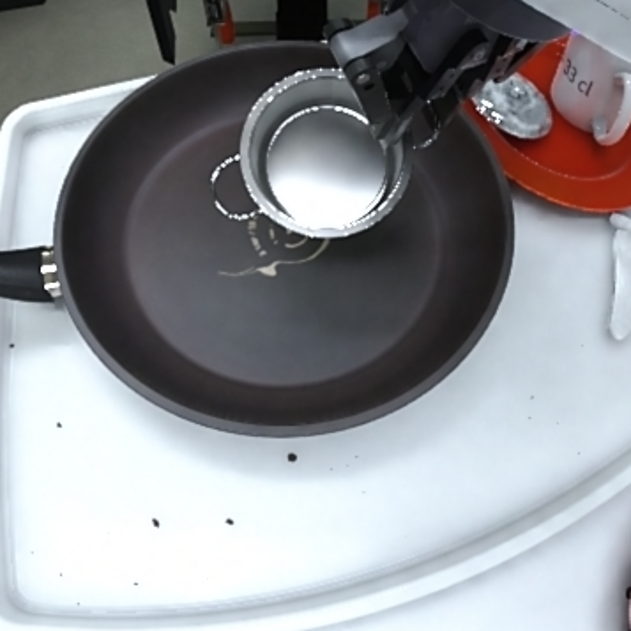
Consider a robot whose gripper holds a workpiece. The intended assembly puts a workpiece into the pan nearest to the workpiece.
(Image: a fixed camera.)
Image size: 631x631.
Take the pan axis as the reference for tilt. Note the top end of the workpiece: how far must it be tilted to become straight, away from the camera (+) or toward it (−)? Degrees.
23°
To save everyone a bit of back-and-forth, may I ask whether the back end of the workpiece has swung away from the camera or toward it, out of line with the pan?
Toward
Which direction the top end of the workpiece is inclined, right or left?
It is inclined to the left.
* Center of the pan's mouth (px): [283, 185]
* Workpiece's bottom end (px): [326, 164]
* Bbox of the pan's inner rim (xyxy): [61, 44, 506, 424]
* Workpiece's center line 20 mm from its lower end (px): [326, 154]
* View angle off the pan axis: 36°
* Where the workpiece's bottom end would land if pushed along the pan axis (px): [324, 185]
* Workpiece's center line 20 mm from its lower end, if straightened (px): [328, 142]
